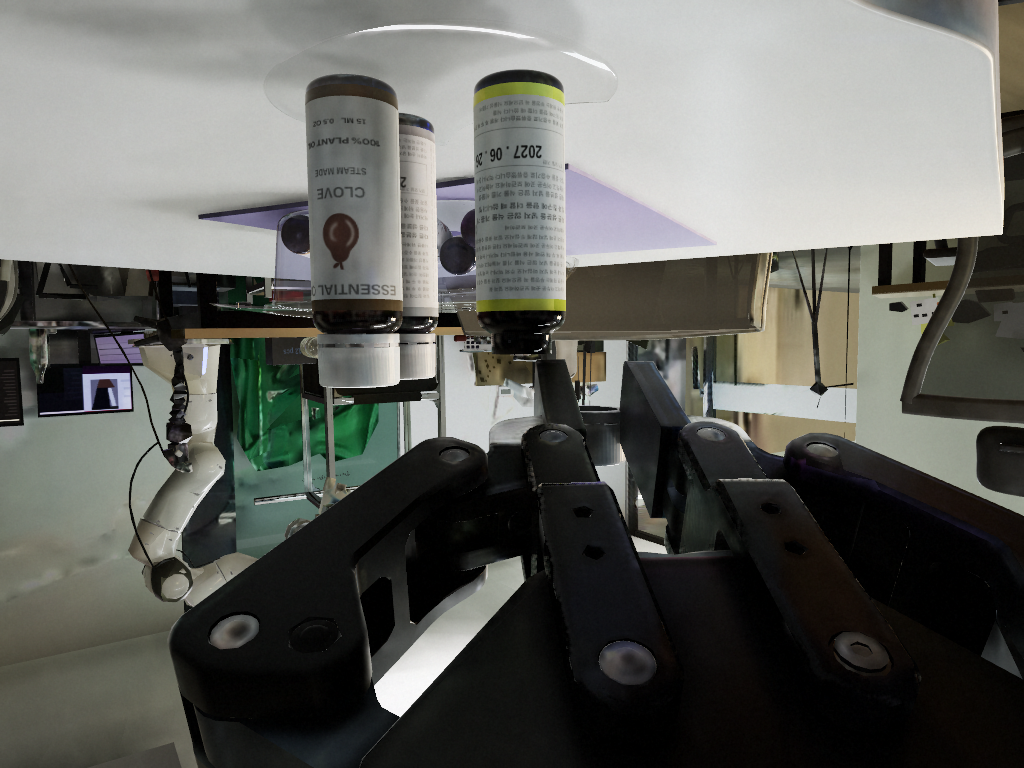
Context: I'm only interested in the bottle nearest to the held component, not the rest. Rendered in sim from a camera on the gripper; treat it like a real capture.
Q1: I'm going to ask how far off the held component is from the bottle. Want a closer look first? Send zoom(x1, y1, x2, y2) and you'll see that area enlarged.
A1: zoom(420, 280, 750, 610)
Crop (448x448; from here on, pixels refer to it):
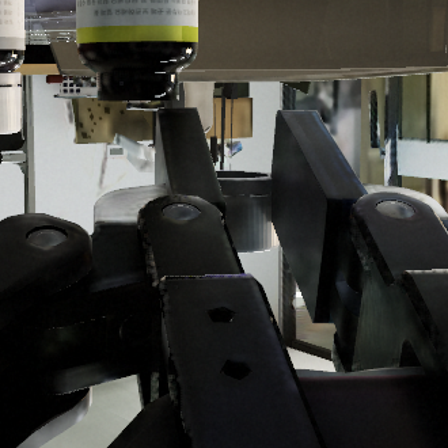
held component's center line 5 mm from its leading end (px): (225, 200)
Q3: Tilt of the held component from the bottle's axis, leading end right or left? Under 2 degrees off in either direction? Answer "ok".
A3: ok
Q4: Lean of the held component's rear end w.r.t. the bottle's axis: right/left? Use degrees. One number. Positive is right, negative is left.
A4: -0.8
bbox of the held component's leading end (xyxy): [171, 170, 282, 179]
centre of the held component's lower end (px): (226, 174)
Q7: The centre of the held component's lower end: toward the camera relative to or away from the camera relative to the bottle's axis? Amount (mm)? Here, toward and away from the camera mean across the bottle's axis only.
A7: Unclear from this view: somewhere between 17.0 mm toward and 3.0 mm away. A closer look or another angle would help.
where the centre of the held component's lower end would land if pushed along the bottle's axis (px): (225, 99)
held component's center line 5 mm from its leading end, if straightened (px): (226, 200)
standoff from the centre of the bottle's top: 14.6 mm
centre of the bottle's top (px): (138, 99)
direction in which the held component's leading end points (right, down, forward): [0.01, -1.00, -0.05]
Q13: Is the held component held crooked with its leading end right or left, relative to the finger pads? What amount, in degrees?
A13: 0.8 degrees right
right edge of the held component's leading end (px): (281, 175)
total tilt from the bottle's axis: 1.7 degrees
